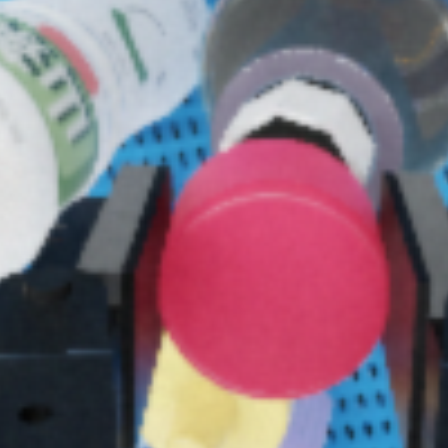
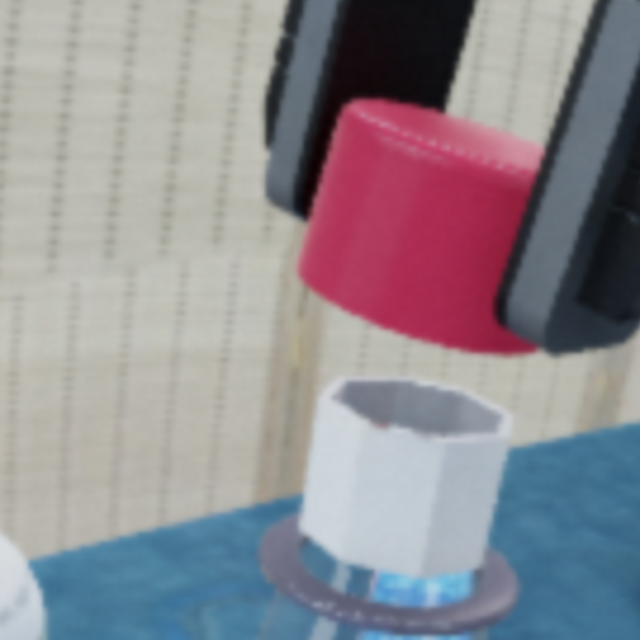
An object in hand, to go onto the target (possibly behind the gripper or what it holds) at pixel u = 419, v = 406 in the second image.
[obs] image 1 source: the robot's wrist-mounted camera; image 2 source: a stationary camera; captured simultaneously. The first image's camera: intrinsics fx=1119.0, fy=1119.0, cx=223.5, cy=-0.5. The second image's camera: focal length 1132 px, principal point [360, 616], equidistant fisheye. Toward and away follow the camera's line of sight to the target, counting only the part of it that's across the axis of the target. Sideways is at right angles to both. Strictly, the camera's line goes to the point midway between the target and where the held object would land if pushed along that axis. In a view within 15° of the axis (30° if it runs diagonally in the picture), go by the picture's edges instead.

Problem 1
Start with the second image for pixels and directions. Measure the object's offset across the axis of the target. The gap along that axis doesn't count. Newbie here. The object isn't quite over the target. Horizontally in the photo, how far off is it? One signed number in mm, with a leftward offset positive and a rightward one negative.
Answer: +1.9 mm
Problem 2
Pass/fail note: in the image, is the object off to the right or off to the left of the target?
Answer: Off to the left
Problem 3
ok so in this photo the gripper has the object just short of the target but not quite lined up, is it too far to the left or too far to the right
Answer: too far to the left
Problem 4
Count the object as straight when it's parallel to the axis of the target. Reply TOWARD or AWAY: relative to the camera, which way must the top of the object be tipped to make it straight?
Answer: AWAY
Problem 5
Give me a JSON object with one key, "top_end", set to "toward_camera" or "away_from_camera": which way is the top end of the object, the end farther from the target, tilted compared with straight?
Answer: {"top_end": "toward_camera"}
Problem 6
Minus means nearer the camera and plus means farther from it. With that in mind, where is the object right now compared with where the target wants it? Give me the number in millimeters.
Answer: -3.0 mm
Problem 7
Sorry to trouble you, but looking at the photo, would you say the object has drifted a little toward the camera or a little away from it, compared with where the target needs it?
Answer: toward
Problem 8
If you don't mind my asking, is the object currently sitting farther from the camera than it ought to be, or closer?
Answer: closer
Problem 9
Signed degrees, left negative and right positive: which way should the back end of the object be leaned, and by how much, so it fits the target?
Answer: -8°
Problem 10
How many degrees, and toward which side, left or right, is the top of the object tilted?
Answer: 8 degrees, right
